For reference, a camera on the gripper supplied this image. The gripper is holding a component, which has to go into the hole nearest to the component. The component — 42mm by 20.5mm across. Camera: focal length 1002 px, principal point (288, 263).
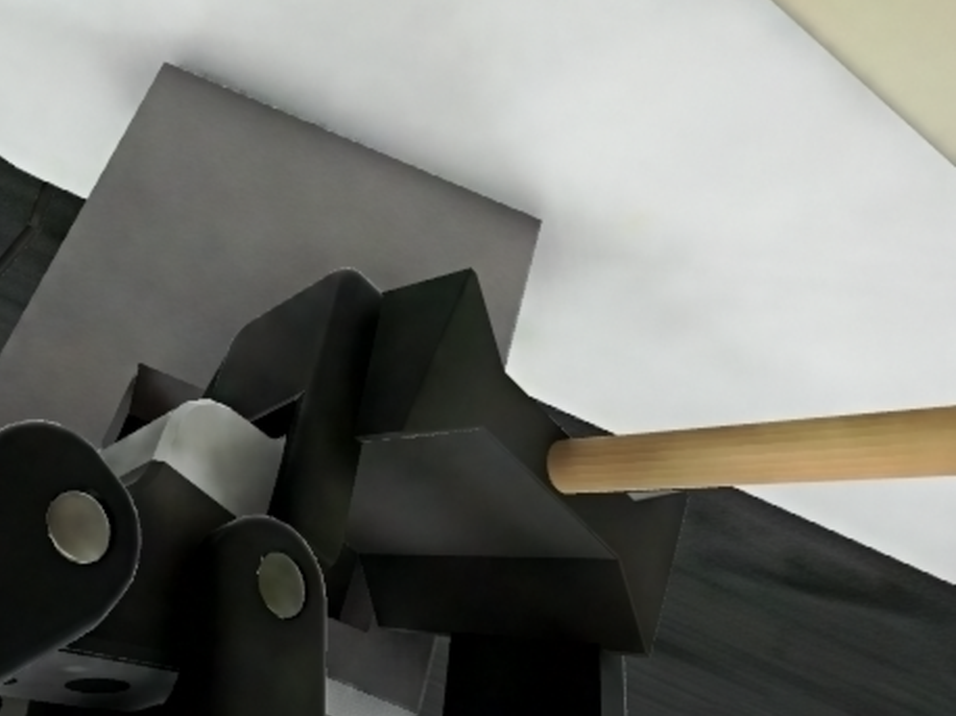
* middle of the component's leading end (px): (308, 483)
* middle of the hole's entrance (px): (248, 492)
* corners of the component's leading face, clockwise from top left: (236, 333), (429, 503), (379, 629), (163, 459)
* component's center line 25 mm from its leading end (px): (437, 475)
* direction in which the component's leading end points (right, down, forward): [-0.60, 0.21, 0.77]
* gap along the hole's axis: 14.3 mm
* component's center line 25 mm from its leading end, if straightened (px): (357, 423)
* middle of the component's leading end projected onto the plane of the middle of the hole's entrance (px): (286, 510)
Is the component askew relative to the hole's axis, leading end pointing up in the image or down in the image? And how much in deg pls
11 deg up
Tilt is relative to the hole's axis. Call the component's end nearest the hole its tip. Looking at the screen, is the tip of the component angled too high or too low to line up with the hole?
Too high
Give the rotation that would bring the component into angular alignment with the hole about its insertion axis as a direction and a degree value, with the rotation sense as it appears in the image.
anticlockwise 7 deg
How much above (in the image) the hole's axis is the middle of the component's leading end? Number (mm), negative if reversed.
-2.4
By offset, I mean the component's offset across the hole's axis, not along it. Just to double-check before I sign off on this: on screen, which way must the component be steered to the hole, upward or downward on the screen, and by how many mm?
Upward, 2.4 mm
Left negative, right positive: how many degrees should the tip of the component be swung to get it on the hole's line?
25°
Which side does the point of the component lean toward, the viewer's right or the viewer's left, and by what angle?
The viewer's left, 25°
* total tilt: 28 deg
